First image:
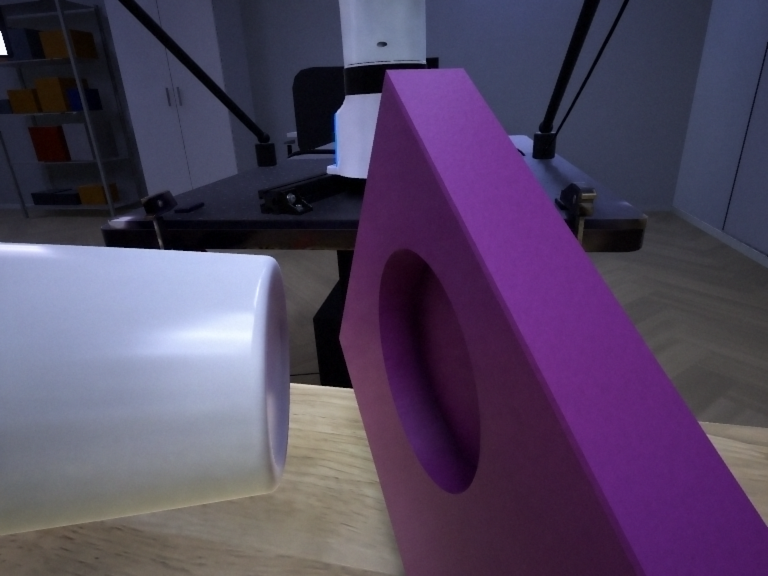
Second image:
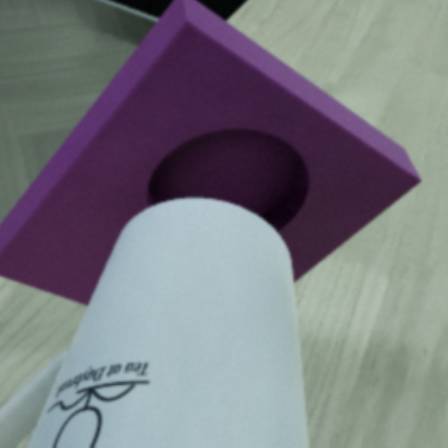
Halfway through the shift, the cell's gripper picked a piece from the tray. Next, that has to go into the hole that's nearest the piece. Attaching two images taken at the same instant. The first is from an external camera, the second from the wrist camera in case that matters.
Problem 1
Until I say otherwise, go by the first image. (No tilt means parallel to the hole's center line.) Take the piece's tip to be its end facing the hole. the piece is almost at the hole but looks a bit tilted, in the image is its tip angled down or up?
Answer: its tip is angled down.

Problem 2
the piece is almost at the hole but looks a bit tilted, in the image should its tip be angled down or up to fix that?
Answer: its tip should be angled up.

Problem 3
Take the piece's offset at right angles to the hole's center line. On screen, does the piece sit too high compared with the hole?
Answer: Yes

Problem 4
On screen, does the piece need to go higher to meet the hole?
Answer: No

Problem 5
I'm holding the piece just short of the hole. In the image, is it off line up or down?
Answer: up

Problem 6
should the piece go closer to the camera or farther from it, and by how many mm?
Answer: closer to the camera, 12.1 mm

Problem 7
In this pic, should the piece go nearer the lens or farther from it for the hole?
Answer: Nearer

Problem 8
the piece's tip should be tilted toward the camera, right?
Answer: no

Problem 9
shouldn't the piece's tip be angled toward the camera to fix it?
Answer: no
